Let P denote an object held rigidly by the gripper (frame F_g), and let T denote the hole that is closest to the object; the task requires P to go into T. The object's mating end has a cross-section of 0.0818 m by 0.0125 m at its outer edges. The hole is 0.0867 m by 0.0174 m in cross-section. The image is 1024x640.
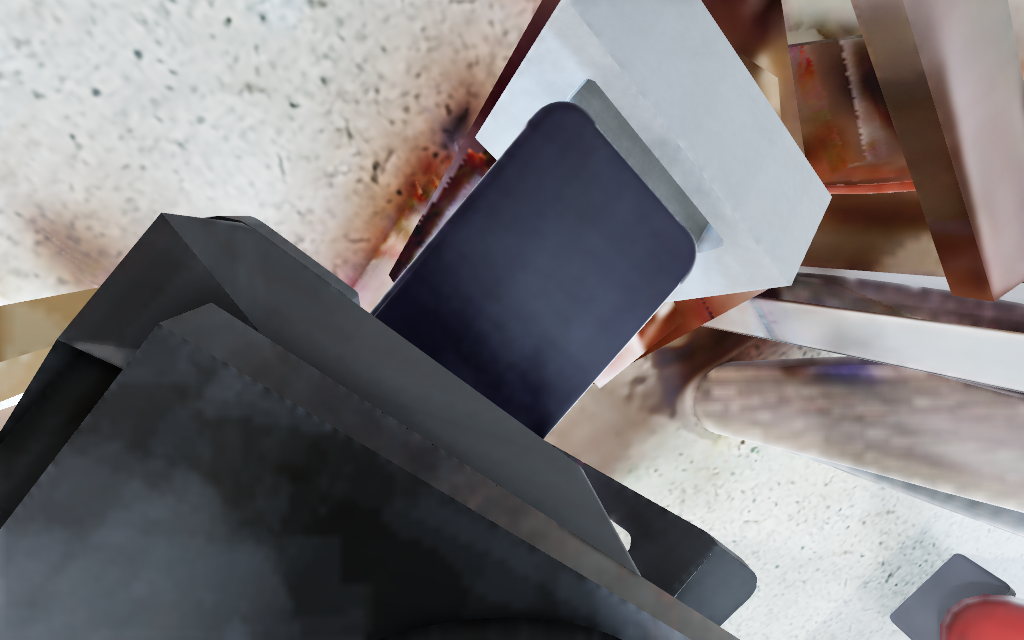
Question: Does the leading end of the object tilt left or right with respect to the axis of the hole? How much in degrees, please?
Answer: 6 degrees right
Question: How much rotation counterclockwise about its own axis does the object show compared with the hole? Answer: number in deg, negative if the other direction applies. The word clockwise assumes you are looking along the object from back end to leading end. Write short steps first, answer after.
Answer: Across its leading end, its midline runs from (573, 102) to (691, 240)
Matched to the hole, that would run from (572, 103) to (692, 240)
So it's rolled about 1° clockwise
Answer: -1
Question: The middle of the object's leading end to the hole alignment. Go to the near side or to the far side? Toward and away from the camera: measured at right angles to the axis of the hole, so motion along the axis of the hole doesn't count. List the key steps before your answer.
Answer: Leading end at (636, 176), hole at (647, 176)
Gap along the axis ≈ 14.9 mm
Pushed straight in, it lands at (655, 150)
Its miss has a component of 25.6 px to the near side
Scale that way ≈ 2.14 px/mm
Offset = 25.6 / 2.14 = 12.0 mm
Answer: far side
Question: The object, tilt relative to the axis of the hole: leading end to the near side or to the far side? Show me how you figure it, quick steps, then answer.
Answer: If it were straight, the object would be seen about 46° from end-on
It's seen about 66° from end-on
Its back end leans 66 - 46 = 20° to the far side, so its leading end points to the near side
Answer: near side
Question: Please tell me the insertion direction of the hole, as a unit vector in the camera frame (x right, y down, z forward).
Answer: [0.57, -0.77, 0.30]
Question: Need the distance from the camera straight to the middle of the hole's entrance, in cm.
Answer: 17.1 cm
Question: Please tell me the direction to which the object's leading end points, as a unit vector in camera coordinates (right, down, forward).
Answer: [0.65, -0.76, -0.04]
